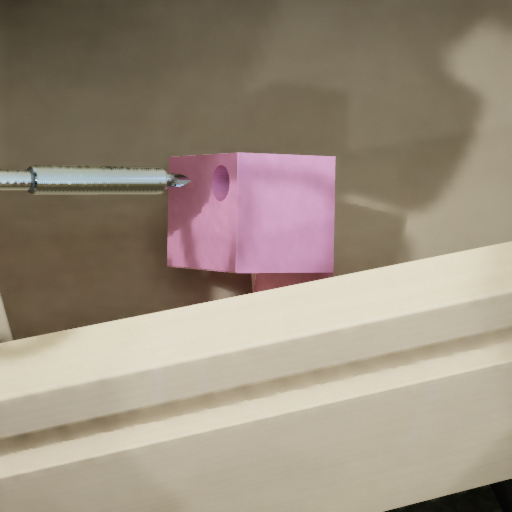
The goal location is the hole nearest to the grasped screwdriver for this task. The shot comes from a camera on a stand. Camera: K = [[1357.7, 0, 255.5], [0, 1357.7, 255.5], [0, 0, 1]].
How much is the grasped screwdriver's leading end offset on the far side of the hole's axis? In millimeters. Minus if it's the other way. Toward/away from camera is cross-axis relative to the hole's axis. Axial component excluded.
-2.9
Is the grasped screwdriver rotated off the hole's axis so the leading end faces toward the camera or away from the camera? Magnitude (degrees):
away, 1°
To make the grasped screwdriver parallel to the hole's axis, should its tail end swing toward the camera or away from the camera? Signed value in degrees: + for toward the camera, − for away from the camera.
-1
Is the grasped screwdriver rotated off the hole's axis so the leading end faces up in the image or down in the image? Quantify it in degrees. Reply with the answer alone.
up, 1°
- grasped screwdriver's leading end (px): [190, 180]
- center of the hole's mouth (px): [220, 183]
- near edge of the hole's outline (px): [229, 183]
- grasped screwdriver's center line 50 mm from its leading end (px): [53, 179]
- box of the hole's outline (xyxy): [212, 164, 229, 201]
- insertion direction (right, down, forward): [0.87, 0.00, 0.50]
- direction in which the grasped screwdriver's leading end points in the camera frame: [0.86, -0.03, 0.51]
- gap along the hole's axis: 13.3 mm
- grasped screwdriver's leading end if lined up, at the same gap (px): [186, 182]
